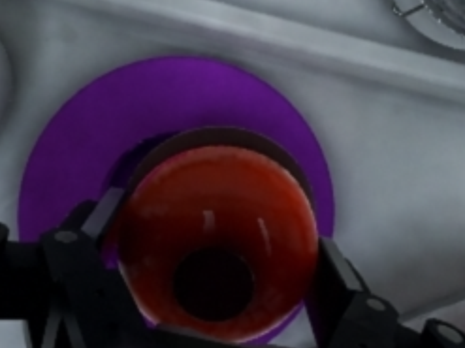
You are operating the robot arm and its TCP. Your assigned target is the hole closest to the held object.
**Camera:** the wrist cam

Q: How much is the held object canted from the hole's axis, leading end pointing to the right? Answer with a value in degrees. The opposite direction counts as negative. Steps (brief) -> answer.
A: Leading end at (220,217)
30 mm back along its center line: (216,263)
If it were straight, that would be at (218,237)
The difference has a component of 1.5 px to the left
At about 3.28 px/mm, that's 1.5 / 3.28 = 0.5 mm
Its back end leans asin(0.5 / 30) = 1° that way, so its leading end points to the right
So: 1
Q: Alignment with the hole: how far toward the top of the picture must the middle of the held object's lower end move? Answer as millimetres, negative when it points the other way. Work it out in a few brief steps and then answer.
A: Leading end at (220,217), hole at (178,212)
Gap along the axis ≈ 38.2 mm
Pushed straight in, it lands at (222,201)
Its miss has a component of 10.7 px toward the top of the picture
Scale that way ≈ 2.23 px/mm
Offset = 10.7 / 2.23 = 4.8 mm
So: -4.8
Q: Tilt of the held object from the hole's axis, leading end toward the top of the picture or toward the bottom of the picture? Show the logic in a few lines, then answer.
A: Leading end at (220,217)
30 mm back along its center line: (216,263)
If it were straight, that would be at (218,237)
The difference has a component of 27.2 px toward the bottom of the picture
At about 3.32 px/mm, that's 27.2 / 3.32 = 8.2 mm
Its back end leans asin(8.2 / 30) = 16° that way, so its leading end points toward the top of the picture
So: up
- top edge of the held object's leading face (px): (219,124)
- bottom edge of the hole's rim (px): (177,294)
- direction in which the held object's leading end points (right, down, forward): [-0.03, -0.23, 0.97]
